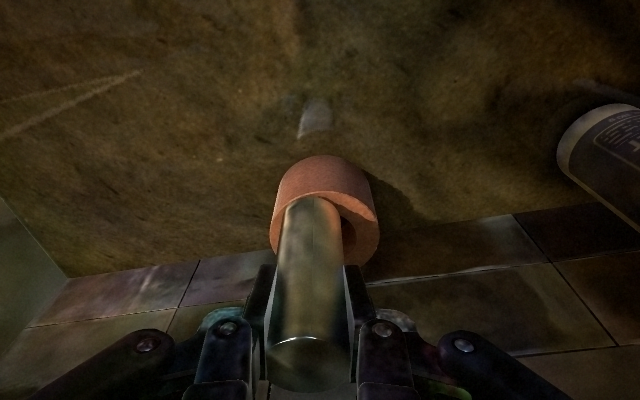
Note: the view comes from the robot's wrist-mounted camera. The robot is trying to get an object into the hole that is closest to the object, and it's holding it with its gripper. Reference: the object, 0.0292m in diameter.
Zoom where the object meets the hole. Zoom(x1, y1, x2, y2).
zoom(150, 40, 510, 400)
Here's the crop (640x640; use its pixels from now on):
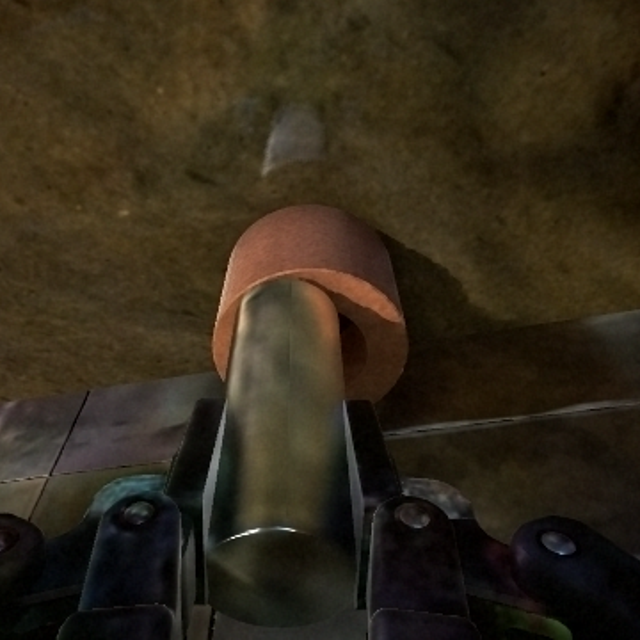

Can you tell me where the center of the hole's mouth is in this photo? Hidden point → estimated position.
(310, 353)

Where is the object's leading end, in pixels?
(286, 321)

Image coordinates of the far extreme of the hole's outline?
(308, 396)

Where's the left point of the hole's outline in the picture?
(252, 352)

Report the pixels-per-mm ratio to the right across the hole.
3.4

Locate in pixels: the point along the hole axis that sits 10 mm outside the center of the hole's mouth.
(310, 375)

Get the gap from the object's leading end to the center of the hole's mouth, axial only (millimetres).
2.0 mm

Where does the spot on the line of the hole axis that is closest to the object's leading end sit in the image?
(310, 357)

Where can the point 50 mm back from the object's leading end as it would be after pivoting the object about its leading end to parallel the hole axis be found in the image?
(280, 460)

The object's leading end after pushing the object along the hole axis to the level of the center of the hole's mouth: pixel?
(287, 317)

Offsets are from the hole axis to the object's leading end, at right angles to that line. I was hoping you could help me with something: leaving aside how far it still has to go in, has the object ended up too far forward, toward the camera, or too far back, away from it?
forward

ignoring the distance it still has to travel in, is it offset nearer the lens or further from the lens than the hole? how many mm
nearer the lens, 13.1 mm

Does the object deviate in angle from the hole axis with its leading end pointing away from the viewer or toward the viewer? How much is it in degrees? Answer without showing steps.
Away, 1°

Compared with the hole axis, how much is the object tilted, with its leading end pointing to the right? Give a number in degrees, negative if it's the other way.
0

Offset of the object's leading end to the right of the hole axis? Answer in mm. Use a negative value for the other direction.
-6.9

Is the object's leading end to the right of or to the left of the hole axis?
Left

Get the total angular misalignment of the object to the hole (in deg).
1°
